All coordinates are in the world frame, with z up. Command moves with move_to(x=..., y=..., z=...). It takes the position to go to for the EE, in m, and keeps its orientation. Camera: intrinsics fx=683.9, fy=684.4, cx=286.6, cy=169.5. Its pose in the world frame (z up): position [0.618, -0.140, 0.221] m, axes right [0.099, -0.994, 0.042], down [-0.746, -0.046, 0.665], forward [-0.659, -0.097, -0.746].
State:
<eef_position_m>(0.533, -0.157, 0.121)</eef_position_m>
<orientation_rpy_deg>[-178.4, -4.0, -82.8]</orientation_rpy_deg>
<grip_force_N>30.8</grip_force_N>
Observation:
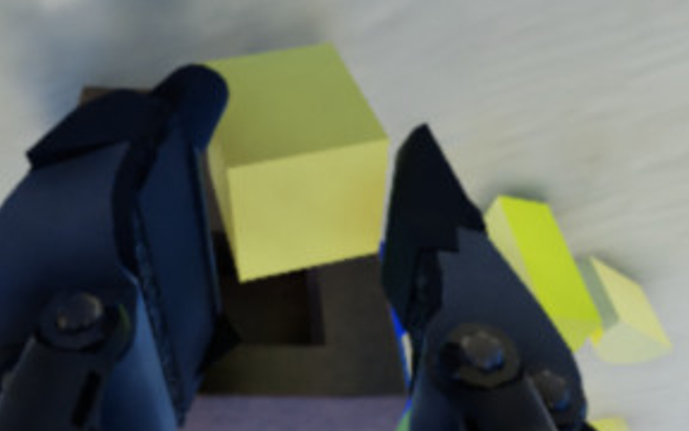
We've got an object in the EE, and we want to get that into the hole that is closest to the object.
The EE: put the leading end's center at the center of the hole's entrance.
move_to(x=0.509, y=-0.152, z=0.121)
